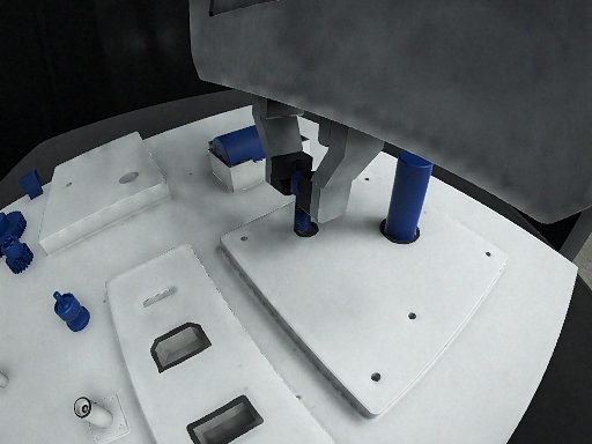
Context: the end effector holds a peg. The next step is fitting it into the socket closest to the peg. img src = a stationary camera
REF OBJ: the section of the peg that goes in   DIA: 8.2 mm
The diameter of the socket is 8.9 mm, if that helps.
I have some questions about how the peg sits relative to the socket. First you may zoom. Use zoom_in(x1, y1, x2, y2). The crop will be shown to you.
zoom_in(240, 180, 360, 300)
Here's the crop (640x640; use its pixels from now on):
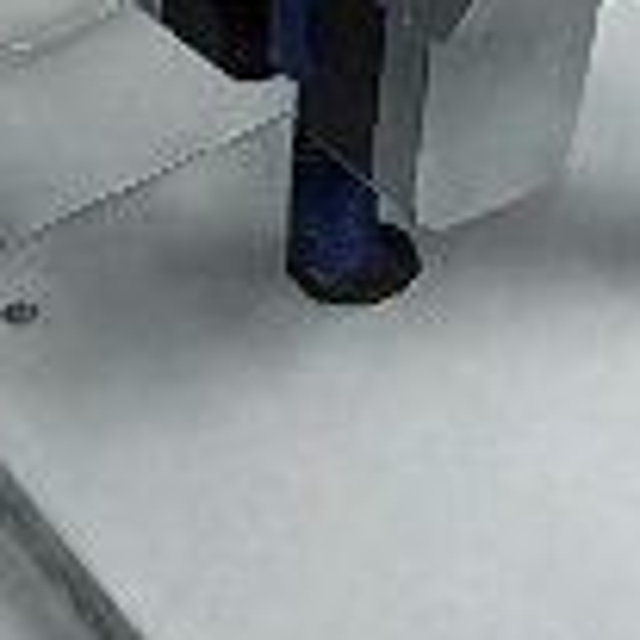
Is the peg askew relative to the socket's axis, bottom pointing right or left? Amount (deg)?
5 degrees left
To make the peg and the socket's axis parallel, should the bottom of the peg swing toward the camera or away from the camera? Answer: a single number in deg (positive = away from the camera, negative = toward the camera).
4
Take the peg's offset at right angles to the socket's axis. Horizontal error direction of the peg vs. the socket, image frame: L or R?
L
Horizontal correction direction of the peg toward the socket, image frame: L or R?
R
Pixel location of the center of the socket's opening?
(353, 259)
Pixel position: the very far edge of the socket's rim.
(352, 229)
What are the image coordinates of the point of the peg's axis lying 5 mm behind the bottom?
(333, 205)
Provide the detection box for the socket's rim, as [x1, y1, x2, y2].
[306, 229, 400, 291]
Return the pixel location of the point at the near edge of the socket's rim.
(354, 291)
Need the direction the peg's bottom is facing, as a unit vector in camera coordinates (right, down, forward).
[-0.05, 0.81, 0.58]
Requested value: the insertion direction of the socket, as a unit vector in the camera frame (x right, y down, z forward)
[0.04, 0.77, 0.64]
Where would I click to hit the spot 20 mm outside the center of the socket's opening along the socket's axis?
(349, 87)
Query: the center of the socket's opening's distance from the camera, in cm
14.7 cm
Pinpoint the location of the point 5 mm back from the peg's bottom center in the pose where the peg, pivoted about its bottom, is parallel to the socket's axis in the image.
(328, 208)
